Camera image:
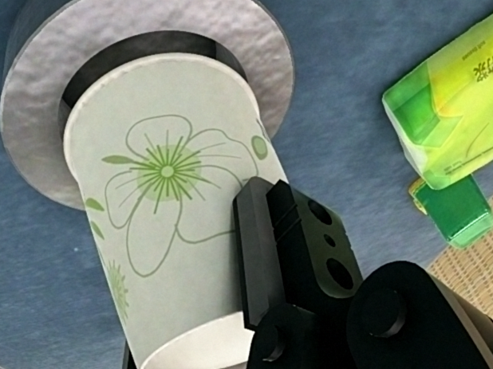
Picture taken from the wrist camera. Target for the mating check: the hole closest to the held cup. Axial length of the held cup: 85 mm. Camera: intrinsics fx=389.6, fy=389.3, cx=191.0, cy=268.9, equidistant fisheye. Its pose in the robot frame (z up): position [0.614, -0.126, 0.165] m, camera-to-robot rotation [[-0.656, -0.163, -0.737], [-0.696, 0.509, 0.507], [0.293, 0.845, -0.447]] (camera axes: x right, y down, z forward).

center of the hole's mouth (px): [156, 119]
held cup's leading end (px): [163, 141]
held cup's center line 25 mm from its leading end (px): [179, 186]
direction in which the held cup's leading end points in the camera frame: [-0.27, -0.82, 0.51]
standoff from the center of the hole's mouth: 9.4 mm
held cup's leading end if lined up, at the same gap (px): [162, 134]
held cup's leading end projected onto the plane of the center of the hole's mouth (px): [157, 126]
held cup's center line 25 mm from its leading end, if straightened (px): [181, 189]

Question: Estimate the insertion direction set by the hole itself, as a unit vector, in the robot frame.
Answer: [0.00, 0.00, -1.00]

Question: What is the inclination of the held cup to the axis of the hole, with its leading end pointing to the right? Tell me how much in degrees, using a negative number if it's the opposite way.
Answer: 1

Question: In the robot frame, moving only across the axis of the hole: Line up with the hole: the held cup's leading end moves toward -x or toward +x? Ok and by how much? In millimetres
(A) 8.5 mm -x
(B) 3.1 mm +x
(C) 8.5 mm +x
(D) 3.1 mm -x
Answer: B

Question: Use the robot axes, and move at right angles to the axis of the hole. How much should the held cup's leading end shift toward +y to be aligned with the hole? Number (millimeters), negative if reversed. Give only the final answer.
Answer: -2.6

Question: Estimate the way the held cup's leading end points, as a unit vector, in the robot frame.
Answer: [-0.07, 0.03, -1.00]

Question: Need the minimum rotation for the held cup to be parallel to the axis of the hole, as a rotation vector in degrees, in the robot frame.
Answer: [-2, -4, 0]

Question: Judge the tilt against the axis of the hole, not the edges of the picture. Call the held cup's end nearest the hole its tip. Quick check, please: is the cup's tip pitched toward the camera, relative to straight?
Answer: No

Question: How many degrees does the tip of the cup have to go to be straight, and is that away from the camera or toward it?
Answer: 4°, toward the camera

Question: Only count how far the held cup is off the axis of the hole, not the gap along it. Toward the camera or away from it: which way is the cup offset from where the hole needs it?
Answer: Away

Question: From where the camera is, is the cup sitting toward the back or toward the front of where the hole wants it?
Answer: back
